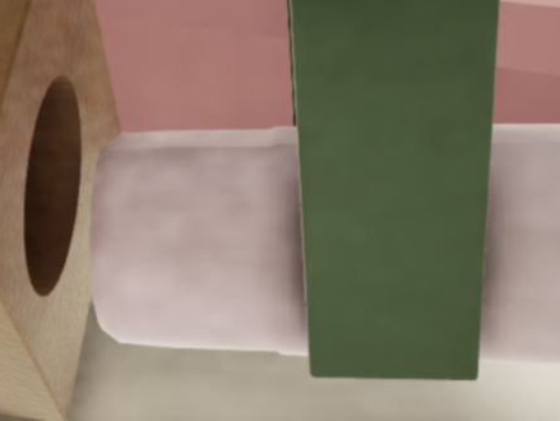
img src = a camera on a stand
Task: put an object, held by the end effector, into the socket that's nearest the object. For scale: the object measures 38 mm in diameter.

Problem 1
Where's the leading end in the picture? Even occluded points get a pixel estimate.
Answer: [106, 235]
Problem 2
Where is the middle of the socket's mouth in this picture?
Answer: [55, 184]
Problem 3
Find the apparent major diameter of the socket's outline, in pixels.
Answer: 222 px
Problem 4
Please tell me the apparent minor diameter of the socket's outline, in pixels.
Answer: 54 px
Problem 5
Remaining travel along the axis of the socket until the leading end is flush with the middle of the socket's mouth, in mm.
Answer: 9 mm
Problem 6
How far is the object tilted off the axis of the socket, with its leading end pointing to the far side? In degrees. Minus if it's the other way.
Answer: -1
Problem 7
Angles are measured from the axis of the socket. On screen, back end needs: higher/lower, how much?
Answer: Lower, 5°
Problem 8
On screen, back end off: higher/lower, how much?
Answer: Higher, 5°
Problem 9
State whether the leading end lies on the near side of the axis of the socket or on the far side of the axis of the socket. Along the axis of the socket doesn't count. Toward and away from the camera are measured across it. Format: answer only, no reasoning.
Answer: far side
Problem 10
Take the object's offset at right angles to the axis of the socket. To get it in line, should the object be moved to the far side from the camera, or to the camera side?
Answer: To the camera side, 4 mm.
